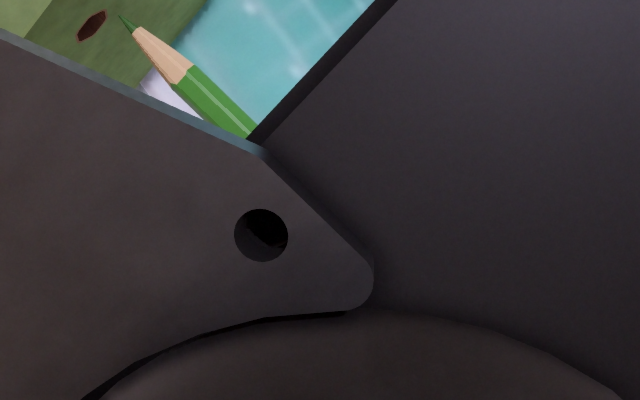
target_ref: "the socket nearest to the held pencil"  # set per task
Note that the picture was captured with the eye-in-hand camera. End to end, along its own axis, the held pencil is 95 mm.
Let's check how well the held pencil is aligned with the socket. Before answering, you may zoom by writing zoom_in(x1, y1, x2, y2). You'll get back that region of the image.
zoom_in(30, 0, 230, 200)
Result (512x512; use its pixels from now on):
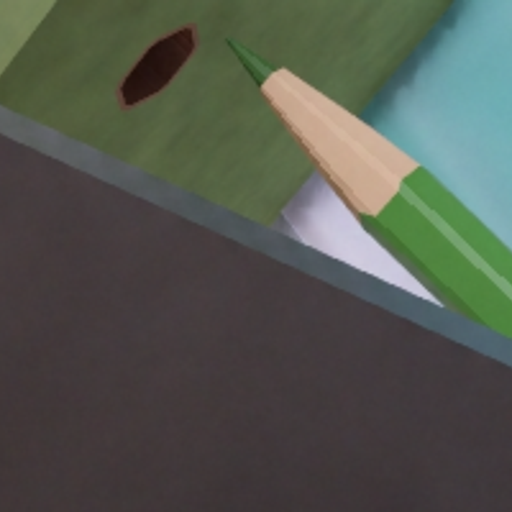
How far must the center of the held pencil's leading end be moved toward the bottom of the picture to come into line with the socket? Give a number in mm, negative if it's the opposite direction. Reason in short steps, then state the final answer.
Leading end at x=228, y=38, socket at x=158, y=67
Gap along the axis ≈ 3.3 mm
Pushed straight in, it lands at x=199, y=11
Its miss has a component of 68.6 px toward the top of the picture
Scale that way ≈ 11.28 px/mm
Offset = 68.6 / 11.28 = 6.1 mm
Answer: 6.1
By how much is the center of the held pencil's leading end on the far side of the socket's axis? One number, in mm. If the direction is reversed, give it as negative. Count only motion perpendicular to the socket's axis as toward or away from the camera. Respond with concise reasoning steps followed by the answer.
Leading end at x=228, y=38, socket at x=158, y=67
Gap along the axis ≈ 3.3 mm
Pushed straight in, it lands at x=199, y=11
Its miss has a component of 8.3 px to the near side
Scale that way ≈ 4.18 px/mm
Offset = 8.3 / 4.18 = 2.0 mm
Answer: -2.0
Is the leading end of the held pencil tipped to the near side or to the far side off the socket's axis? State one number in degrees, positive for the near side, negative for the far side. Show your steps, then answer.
If it were straight, the held pencil would be seen about 72° from end-on
It's seen about 71° from end-on
Its rear end leans 72 - 71 = 1° to the near side, so its leading end points to the far side
Answer: -1
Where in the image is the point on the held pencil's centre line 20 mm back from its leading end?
x=395, y=198
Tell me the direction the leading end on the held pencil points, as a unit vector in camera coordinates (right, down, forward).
[-0.72, -0.69, -0.08]
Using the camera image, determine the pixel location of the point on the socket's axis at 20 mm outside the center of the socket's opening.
x=326, y=223
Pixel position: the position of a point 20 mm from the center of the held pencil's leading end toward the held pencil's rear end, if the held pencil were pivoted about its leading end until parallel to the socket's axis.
x=397, y=197
